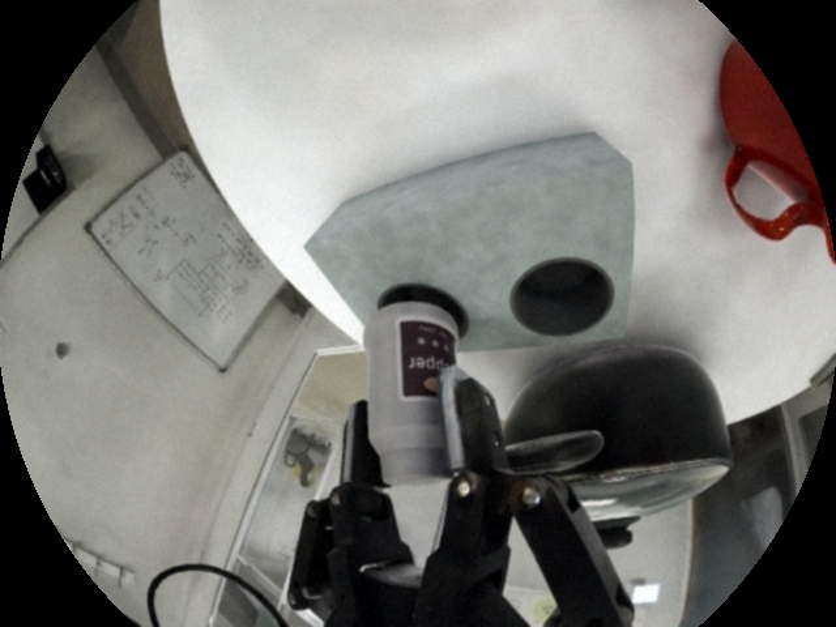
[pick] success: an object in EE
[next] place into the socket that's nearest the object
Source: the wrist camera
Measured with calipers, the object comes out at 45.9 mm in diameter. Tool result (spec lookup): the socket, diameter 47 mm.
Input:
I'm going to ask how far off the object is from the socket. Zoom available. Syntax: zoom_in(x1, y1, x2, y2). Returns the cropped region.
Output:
zoom_in(180, 210, 560, 590)
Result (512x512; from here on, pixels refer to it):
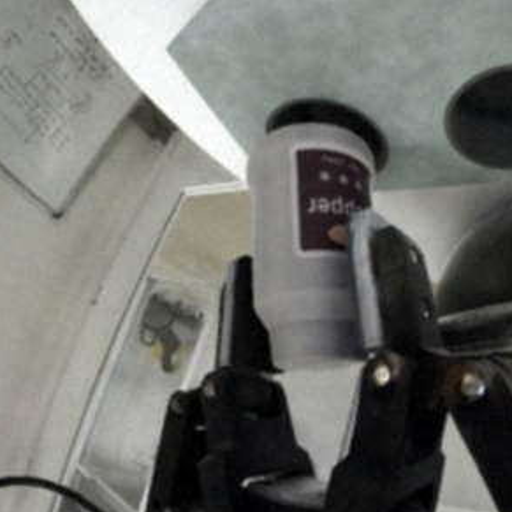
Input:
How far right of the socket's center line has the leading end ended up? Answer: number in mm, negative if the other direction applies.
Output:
-3.5
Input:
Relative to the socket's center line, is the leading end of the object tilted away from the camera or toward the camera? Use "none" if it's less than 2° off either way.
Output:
away
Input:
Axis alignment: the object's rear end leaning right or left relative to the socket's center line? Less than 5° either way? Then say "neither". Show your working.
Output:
Leading end at [310, 165]
50 mm back along its center line: [314, 300]
If it were straight, that would be at [267, 295]
The difference has a component of 46.1 px right
At about 3.41 px/mm, that's 46.1 / 3.41 = 13.5 mm
Its rear end leans asin(13.5 / 50) = 16° that way, so its leading end points left
So: right
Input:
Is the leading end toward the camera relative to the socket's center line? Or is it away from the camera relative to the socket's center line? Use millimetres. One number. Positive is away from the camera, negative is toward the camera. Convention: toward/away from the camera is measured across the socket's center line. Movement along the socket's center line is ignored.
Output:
-6.7
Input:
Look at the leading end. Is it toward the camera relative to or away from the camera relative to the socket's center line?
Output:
toward
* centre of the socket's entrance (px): [325, 145]
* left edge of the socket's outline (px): [269, 128]
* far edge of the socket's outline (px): [315, 177]
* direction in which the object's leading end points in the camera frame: [-0.04, -0.75, 0.66]
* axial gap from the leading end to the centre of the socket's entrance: 15.9 mm
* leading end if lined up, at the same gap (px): [316, 177]
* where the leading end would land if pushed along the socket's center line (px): [320, 132]
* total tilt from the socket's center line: 16°
